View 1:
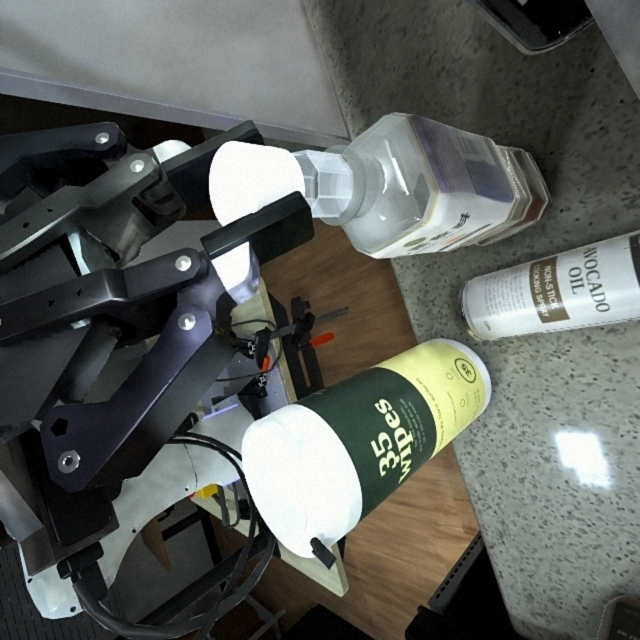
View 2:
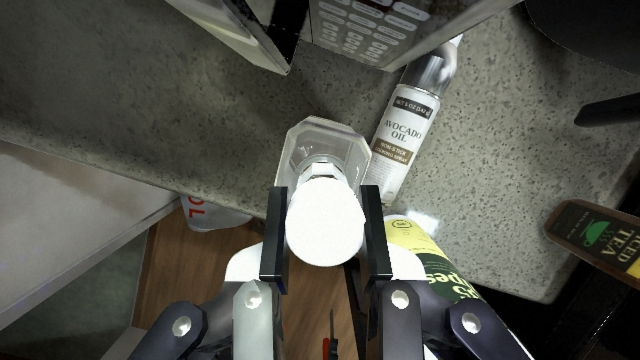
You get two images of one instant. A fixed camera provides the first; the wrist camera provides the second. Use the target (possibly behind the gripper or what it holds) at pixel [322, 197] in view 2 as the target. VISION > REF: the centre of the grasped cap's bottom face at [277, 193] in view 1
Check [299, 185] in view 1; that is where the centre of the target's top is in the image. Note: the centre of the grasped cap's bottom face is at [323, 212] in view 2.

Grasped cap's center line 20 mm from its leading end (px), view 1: [232, 189]
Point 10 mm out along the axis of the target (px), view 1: [278, 183]
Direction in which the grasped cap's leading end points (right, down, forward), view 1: [0.70, -0.19, 0.68]
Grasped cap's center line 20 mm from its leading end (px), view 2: [325, 230]
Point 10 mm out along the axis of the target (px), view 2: [323, 204]
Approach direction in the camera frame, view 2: [0.00, -0.26, 0.97]
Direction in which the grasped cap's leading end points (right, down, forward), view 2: [-0.01, -0.22, 0.98]
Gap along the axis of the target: 0.009 m
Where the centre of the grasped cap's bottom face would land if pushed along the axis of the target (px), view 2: [323, 205]
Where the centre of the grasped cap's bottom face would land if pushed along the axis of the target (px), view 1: [295, 193]
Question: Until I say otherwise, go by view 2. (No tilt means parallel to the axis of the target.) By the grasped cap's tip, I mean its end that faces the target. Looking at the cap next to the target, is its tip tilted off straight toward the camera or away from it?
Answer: Its tip is tilted off away from the camera.
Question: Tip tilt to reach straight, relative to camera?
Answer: 2° toward the camera.
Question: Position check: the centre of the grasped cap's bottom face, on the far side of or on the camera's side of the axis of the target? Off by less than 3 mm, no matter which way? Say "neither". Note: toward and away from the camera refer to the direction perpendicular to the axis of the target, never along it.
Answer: Far side
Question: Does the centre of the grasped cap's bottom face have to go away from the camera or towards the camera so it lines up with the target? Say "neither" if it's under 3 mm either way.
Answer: Towards
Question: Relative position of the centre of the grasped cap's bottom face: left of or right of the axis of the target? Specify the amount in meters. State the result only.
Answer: 0.000 m
